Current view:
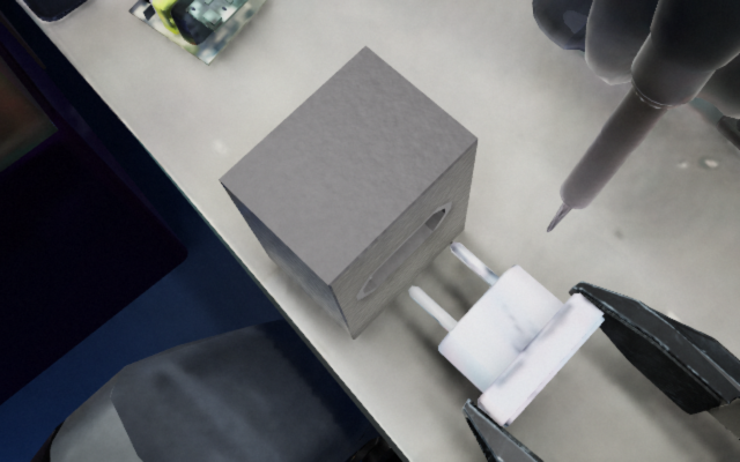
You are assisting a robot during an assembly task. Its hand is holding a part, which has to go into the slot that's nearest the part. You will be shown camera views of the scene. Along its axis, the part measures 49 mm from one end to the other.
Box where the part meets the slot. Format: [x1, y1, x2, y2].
[320, 142, 640, 462]
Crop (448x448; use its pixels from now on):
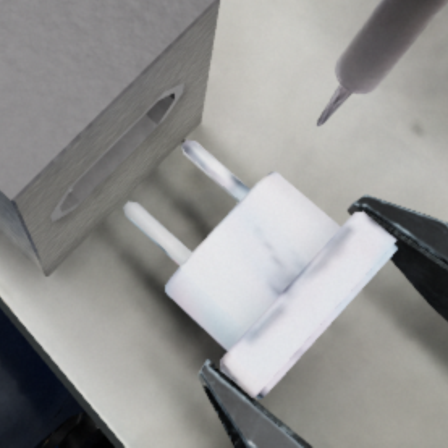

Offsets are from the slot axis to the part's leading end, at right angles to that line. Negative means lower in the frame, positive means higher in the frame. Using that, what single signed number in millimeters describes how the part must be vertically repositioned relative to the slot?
-2 mm

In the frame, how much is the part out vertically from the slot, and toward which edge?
2 mm, toward the top edge

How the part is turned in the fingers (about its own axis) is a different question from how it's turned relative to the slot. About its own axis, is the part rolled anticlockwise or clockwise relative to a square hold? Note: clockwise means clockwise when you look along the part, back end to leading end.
anticlockwise

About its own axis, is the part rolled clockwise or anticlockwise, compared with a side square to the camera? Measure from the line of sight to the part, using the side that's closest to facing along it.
clockwise
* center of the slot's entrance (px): [118, 152]
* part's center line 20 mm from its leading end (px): [223, 234]
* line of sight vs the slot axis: 77.1°
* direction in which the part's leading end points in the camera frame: [-0.71, -0.65, 0.27]
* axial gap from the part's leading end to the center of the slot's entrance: 9 mm
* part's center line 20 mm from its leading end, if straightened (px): [222, 235]
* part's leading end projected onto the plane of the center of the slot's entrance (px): [124, 146]
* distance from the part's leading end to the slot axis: 2 mm
